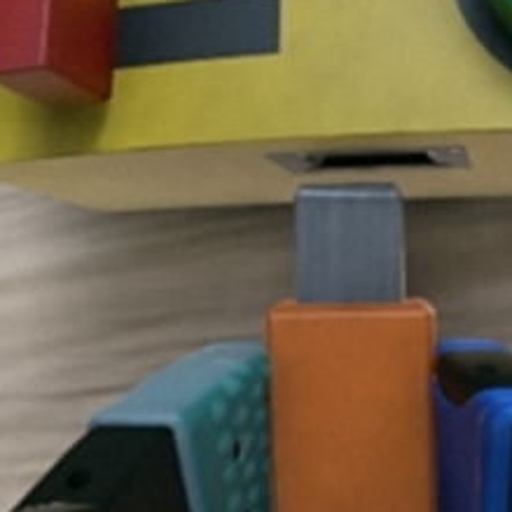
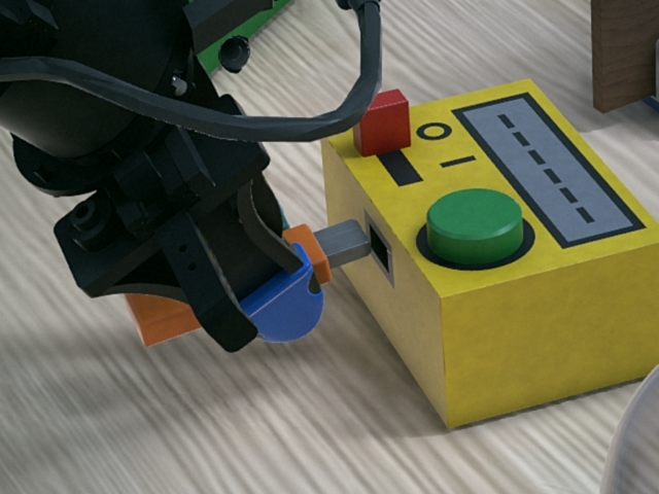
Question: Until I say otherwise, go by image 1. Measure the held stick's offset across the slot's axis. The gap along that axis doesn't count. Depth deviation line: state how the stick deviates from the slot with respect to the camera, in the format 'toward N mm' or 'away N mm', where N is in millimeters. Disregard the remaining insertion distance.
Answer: toward 3.8 mm

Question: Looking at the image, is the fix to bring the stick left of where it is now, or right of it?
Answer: The fix is to bring it right.

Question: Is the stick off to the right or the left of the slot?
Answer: It's off to the left.

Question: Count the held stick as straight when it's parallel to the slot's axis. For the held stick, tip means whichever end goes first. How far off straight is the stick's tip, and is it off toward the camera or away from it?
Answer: 7°, toward the camera
